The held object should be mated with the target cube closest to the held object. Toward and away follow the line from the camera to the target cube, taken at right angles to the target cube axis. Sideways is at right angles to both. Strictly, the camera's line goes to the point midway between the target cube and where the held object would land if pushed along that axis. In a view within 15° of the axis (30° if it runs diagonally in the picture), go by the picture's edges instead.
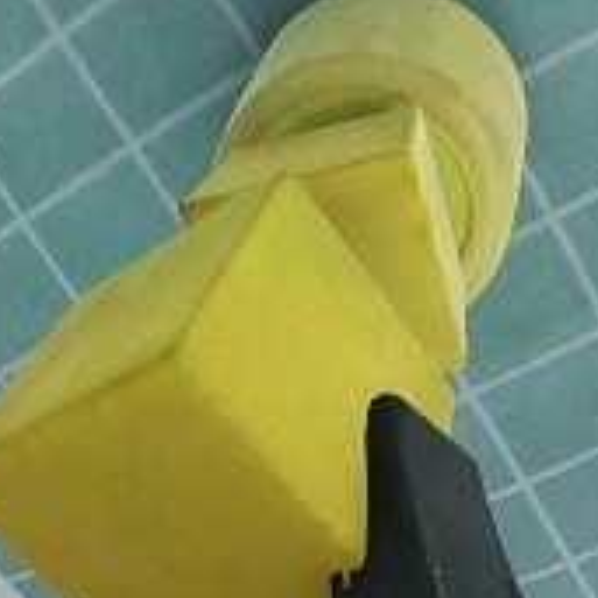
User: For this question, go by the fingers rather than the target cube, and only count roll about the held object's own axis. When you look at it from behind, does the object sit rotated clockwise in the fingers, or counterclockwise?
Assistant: counterclockwise
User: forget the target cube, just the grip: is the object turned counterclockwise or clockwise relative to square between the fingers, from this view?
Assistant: counterclockwise
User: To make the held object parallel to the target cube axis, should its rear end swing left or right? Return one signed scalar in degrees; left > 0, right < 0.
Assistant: 0
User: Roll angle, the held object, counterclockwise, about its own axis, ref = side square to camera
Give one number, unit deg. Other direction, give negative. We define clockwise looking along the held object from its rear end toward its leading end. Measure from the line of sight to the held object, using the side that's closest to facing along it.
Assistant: -32
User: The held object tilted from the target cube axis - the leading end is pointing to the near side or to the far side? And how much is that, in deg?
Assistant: 9° to the near side
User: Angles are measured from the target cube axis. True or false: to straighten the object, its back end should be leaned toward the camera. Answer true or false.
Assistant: true
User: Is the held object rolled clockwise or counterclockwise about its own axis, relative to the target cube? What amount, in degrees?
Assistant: 18° counterclockwise
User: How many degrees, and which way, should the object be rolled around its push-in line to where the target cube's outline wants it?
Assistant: 18° clockwise.
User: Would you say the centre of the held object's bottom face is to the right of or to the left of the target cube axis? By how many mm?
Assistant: 4.7 mm left
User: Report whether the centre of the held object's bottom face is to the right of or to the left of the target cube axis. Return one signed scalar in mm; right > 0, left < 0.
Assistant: -4.7
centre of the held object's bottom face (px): [261, 344]
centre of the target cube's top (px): [323, 290]
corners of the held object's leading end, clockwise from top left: [78, 295], [289, 163], [457, 392], [240, 480]
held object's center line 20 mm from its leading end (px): [209, 453]
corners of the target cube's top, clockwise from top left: [173, 206], [412, 146], [468, 371], [245, 411]
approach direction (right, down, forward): [0.18, -0.31, 0.93]
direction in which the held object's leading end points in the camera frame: [0.24, -0.44, 0.86]
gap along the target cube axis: 20.6 mm
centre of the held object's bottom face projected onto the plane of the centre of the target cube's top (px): [291, 280]
